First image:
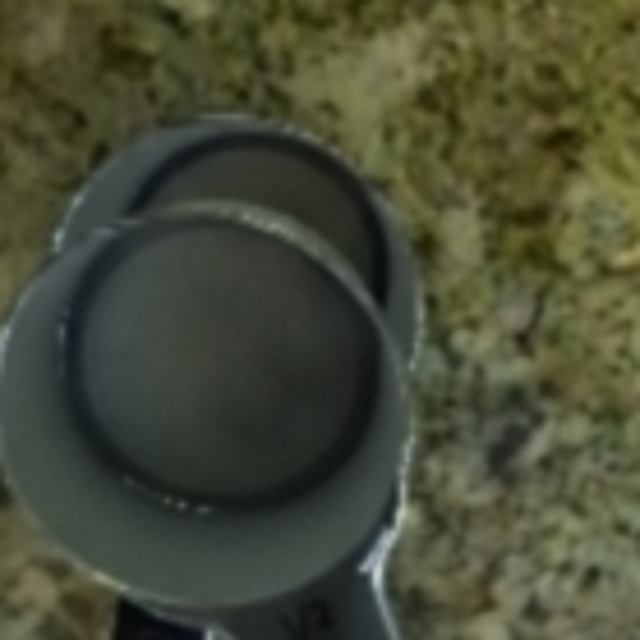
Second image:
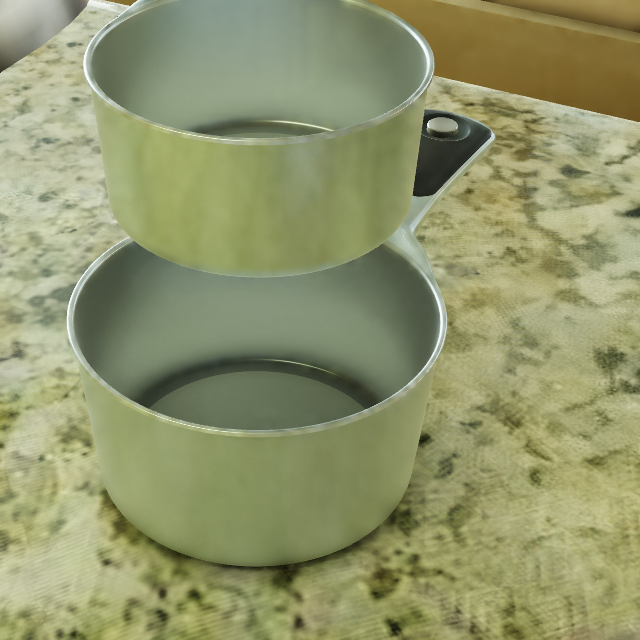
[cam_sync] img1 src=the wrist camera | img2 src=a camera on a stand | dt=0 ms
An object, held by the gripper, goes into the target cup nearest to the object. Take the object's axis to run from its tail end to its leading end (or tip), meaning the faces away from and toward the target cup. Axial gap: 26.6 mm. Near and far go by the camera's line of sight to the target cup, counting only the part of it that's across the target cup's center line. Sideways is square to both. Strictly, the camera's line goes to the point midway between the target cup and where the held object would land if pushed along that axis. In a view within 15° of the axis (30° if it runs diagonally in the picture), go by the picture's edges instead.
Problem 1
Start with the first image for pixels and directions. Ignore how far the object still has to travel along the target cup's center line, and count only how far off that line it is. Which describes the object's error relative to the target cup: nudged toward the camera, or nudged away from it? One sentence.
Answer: It's nudged away from the camera.
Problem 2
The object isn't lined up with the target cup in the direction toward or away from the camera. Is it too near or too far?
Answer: Too far
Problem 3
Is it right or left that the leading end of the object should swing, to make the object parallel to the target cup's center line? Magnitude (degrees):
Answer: Right, 1°
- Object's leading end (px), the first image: x=218, y=365
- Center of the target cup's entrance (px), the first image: x=228, y=308
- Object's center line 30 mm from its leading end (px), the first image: x=196, y=416
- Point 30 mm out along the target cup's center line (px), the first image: x=207, y=343
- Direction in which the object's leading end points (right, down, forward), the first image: [0.02, -0.27, 0.96]
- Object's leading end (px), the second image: x=260, y=196
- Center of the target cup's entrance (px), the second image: x=258, y=308
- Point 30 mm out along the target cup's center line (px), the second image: x=258, y=197
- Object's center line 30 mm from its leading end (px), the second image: x=259, y=73
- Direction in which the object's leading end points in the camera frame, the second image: [-0.02, 0.81, 0.59]
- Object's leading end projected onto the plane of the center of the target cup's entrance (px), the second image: x=260, y=294
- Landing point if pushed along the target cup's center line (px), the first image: x=234, y=331
